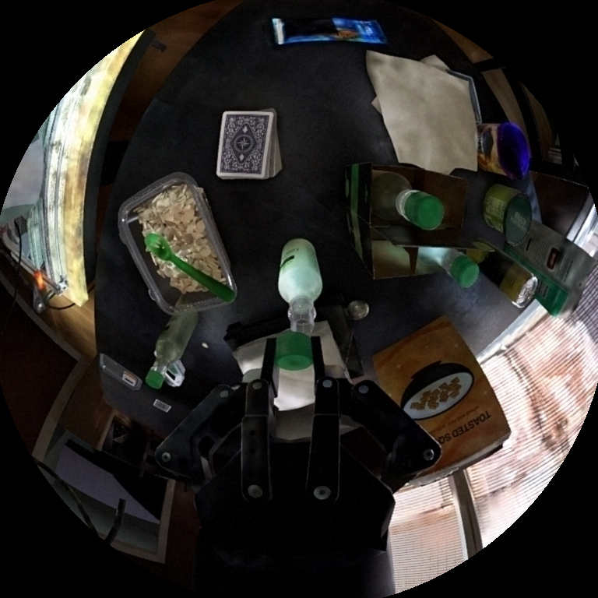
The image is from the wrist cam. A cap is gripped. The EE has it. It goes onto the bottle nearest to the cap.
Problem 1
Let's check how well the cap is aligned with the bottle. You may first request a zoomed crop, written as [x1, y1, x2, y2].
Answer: [220, 260, 350, 390]
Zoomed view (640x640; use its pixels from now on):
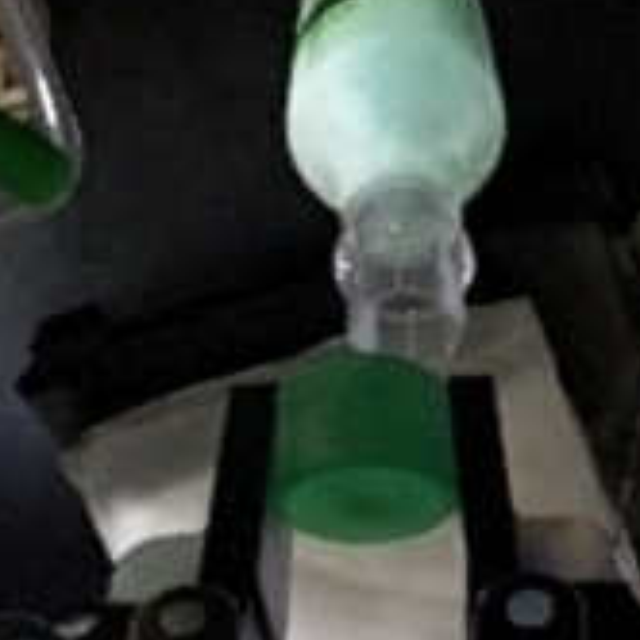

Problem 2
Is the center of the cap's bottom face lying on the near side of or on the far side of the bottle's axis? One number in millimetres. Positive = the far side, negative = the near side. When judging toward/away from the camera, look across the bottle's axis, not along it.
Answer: -12.9

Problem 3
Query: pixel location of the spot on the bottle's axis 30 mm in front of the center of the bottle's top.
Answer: [413, 466]

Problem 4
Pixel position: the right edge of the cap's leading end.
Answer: [451, 394]

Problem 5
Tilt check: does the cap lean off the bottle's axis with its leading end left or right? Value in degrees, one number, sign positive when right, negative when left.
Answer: -0.3

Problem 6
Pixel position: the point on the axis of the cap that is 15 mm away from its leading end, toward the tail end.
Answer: [365, 489]

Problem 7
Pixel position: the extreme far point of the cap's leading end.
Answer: [366, 442]

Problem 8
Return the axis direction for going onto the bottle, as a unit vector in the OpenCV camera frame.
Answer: [-0.02, -0.57, 0.82]

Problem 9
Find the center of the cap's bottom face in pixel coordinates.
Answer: [363, 397]

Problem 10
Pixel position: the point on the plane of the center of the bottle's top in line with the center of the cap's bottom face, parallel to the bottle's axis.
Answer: [363, 274]

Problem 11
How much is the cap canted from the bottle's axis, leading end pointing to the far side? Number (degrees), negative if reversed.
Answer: -9.9

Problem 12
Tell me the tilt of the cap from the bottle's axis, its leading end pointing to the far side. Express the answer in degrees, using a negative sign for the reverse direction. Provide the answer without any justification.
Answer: -9.9

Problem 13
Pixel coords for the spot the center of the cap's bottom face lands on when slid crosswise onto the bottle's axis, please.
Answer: [413, 454]

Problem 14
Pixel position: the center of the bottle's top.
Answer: [406, 331]

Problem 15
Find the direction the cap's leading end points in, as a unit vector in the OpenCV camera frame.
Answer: [-0.03, -0.71, 0.71]

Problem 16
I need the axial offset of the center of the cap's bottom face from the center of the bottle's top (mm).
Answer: 27.7 mm

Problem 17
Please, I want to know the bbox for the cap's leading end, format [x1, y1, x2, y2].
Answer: [276, 345, 451, 442]

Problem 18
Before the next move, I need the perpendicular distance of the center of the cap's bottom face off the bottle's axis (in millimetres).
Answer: 14.6 mm
